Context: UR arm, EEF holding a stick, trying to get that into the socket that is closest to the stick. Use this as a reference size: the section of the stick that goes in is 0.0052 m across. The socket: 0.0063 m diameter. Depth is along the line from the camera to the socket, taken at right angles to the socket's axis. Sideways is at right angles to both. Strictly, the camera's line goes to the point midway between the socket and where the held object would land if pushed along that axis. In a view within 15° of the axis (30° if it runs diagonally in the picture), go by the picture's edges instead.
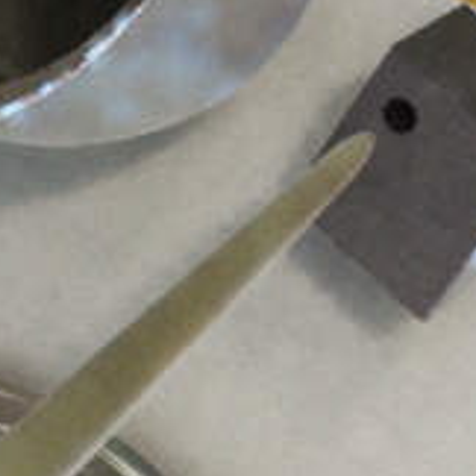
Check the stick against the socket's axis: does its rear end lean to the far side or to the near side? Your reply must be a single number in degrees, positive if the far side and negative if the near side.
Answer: -20

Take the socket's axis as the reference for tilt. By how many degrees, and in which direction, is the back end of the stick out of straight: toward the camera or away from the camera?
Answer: 20°, toward the camera

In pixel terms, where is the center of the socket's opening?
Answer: x=399, y=115

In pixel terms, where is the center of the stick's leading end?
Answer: x=367, y=138

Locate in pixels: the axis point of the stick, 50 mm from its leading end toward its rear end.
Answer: x=305, y=199

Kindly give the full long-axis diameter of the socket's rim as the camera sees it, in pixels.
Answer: 38 px

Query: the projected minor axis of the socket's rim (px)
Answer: 32 px

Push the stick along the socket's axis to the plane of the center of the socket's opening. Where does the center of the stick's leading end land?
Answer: x=402, y=116

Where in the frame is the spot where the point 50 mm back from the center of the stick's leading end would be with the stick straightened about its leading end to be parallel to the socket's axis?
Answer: x=199, y=249

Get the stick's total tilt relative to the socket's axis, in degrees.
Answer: 21 degrees
